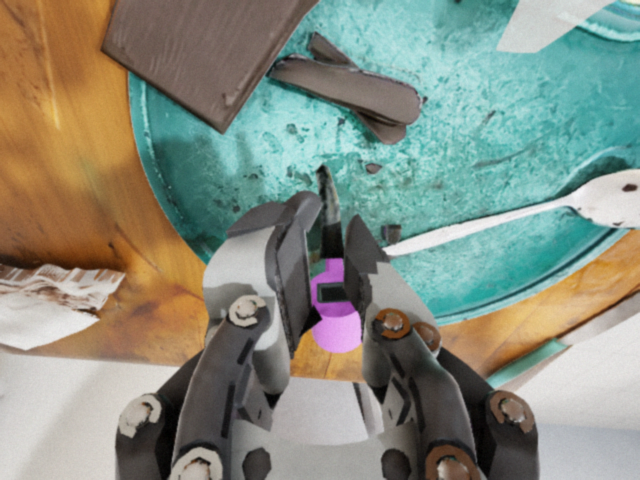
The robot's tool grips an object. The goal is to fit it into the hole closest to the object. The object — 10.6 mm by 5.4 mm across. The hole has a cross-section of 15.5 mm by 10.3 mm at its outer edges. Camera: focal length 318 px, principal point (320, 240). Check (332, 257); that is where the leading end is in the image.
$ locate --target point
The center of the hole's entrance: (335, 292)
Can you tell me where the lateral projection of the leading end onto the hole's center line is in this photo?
(332, 251)

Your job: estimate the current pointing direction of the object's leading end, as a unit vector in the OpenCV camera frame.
[0.09, 0.86, 0.50]

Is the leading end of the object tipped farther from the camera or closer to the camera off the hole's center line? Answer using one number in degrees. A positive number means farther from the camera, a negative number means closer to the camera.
-11

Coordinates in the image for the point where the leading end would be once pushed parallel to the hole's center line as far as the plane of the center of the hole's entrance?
(335, 297)

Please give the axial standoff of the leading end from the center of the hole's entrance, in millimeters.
27 mm

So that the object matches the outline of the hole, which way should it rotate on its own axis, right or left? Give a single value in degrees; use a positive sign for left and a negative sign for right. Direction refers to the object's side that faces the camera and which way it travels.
0

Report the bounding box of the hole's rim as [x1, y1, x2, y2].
[320, 283, 352, 301]

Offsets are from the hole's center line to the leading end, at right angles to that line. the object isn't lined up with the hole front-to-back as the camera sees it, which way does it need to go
back, away from the camera

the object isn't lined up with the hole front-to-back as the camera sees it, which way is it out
forward, toward the camera

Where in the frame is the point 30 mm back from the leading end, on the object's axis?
(326, 190)

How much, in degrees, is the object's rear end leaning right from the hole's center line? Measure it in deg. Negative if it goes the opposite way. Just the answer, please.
0

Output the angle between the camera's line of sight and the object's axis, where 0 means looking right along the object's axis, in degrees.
57°

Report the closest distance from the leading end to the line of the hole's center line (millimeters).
4 mm
